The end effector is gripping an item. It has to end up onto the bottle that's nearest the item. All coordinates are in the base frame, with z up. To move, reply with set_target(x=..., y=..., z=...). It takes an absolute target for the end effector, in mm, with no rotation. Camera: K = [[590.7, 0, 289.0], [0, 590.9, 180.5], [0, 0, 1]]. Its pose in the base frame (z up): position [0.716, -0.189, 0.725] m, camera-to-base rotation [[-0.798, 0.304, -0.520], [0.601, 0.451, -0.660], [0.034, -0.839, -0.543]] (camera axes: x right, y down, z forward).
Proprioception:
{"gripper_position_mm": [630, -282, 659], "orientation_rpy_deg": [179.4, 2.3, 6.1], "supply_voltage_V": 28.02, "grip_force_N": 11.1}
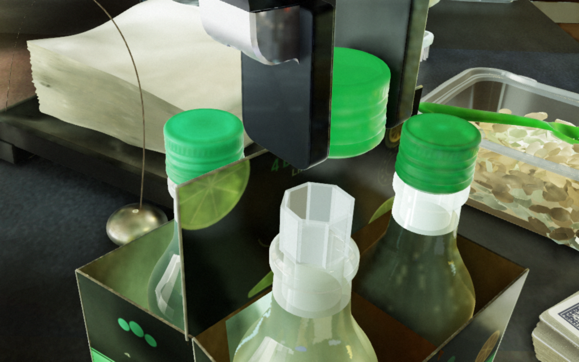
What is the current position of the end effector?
[630, -282, 659]
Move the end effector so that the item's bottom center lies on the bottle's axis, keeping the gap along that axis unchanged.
set_target(x=631, y=-284, z=659)
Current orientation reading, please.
[179.4, 2.3, 6.1]
